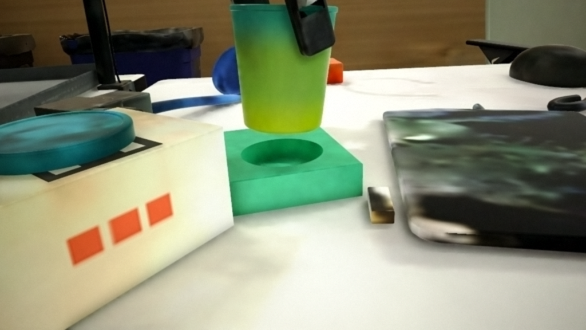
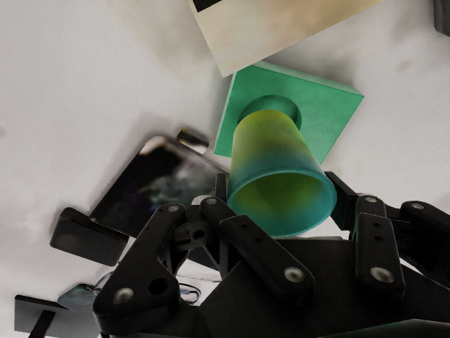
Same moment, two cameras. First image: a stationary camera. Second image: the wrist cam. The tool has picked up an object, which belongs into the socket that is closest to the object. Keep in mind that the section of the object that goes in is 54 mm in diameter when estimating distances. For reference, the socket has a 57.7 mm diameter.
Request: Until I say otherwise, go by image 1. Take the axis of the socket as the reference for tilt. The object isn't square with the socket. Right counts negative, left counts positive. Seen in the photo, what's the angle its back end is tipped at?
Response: -3.9°
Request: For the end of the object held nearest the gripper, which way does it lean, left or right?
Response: right
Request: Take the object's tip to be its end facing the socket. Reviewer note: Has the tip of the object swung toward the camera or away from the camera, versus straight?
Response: The tip has swung 2.6° toward the camera.
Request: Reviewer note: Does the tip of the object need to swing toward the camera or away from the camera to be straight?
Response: The tip needs to swing 2.6° away from the camera.
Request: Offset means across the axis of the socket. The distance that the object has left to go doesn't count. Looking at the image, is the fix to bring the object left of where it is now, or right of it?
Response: The fix is to bring it left.
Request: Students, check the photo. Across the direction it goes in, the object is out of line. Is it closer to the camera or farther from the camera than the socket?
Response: Closer
